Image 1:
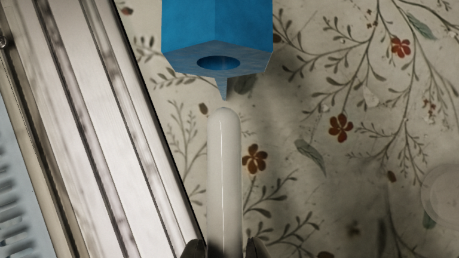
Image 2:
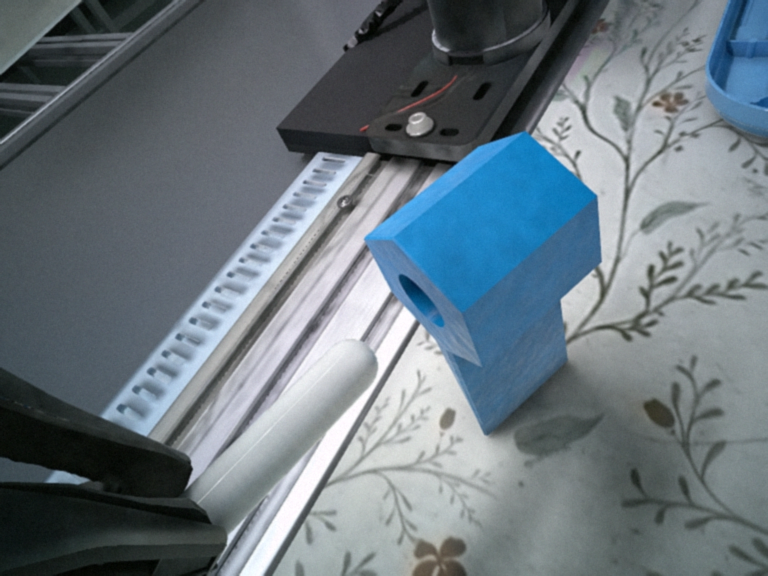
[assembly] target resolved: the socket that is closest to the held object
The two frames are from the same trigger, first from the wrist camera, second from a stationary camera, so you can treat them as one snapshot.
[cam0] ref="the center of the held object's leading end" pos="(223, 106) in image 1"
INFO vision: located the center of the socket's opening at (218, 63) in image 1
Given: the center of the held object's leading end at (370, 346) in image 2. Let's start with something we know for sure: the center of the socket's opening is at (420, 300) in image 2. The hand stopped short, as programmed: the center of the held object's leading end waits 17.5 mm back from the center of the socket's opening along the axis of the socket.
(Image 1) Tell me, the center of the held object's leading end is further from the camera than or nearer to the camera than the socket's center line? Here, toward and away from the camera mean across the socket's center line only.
nearer

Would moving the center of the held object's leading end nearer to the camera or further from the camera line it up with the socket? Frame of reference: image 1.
further

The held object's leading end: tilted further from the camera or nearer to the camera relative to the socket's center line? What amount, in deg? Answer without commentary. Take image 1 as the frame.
nearer, 8°

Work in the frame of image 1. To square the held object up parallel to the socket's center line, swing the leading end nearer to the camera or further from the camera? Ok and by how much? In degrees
further, 8°
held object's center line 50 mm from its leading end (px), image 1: (224, 234)
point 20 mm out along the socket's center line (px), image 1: (218, 113)
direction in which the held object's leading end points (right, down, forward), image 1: [-0.01, -1.00, -0.05]
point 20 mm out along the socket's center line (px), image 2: (360, 352)
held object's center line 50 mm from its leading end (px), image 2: (217, 501)
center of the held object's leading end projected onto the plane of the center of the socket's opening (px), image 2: (424, 301)
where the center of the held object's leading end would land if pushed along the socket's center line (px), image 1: (223, 62)
